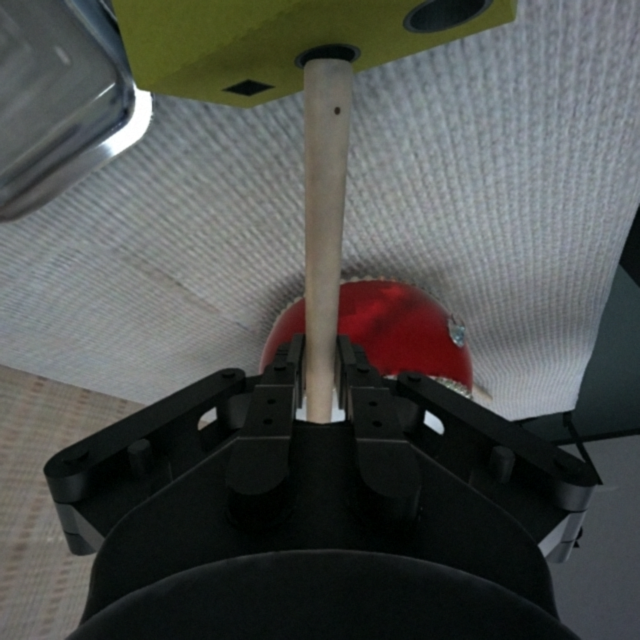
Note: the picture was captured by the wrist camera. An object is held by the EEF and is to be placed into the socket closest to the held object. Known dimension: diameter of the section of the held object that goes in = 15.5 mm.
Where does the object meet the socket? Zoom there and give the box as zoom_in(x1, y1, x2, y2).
zoom_in(170, 30, 440, 300)
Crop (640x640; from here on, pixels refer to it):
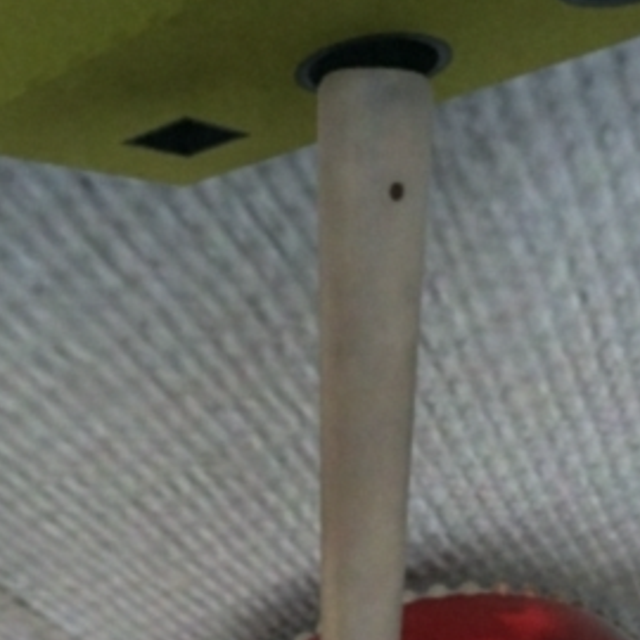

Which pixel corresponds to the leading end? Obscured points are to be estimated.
(376, 73)

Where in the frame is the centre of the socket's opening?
(373, 67)

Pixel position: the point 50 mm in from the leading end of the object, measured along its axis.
(365, 456)

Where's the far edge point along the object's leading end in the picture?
(377, 81)

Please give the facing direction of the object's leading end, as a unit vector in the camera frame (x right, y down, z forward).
[0.02, -0.83, -0.55]

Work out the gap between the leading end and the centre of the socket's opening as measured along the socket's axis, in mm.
3.3 mm

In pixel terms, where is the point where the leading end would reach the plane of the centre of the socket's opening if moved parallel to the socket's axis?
(373, 40)

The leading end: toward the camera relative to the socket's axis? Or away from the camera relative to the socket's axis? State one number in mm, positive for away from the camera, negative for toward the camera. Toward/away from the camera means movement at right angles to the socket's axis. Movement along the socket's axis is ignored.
-9.1

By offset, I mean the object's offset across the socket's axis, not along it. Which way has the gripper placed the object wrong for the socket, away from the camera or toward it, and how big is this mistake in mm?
Toward the camera, 9.1 mm.

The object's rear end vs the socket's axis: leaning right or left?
Left

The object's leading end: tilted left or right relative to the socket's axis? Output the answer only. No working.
Right

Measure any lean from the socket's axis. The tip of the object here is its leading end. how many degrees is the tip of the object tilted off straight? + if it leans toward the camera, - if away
+9°

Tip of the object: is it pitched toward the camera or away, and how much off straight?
Toward, 9°

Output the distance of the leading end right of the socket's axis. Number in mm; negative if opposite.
0.3
